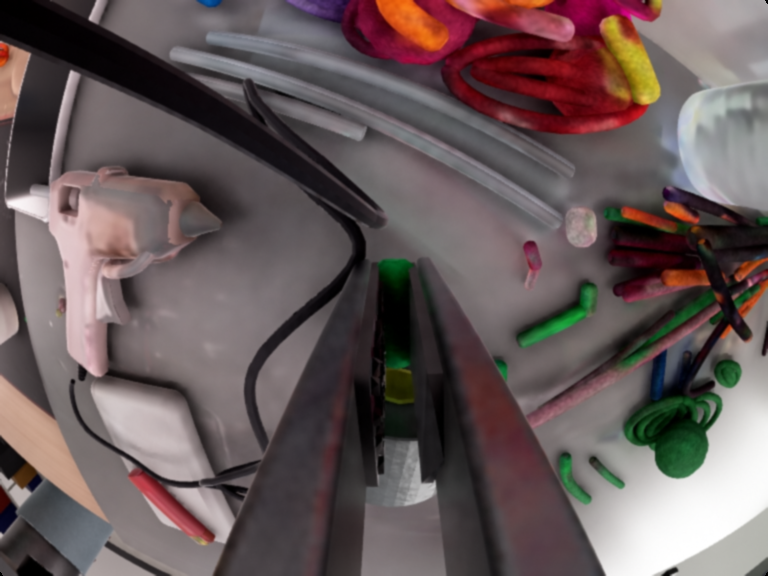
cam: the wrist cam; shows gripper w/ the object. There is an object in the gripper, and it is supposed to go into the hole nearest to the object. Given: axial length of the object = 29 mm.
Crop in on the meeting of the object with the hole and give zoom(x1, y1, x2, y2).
zoom(240, 180, 510, 450)
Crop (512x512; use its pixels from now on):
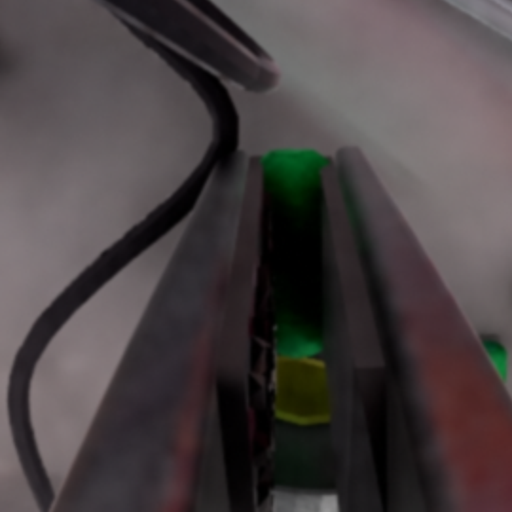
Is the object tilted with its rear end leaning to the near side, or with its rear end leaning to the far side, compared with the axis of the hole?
far side
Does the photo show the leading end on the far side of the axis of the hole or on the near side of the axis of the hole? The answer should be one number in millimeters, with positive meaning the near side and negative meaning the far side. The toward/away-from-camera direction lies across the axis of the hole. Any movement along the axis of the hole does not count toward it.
7.3
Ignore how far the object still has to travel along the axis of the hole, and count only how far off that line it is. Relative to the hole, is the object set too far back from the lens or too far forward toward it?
Too far forward toward the lens, 7.3 mm.
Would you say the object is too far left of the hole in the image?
Yes
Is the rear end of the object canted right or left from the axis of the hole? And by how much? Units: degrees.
10° left
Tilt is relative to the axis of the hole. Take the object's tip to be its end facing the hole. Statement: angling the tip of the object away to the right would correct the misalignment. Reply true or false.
false
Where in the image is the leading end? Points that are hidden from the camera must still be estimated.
[297, 349]
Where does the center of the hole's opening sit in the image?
[298, 386]
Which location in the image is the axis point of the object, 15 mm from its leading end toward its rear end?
[294, 249]
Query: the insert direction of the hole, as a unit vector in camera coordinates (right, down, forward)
[-0.13, 0.95, 0.29]
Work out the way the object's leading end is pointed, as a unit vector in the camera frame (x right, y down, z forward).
[0.03, 0.98, 0.17]
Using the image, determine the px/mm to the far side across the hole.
3.3
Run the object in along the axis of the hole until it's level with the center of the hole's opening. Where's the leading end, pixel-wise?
[286, 410]
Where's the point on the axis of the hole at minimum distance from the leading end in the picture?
[309, 328]
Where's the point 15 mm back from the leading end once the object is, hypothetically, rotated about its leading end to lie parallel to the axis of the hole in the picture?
[312, 254]
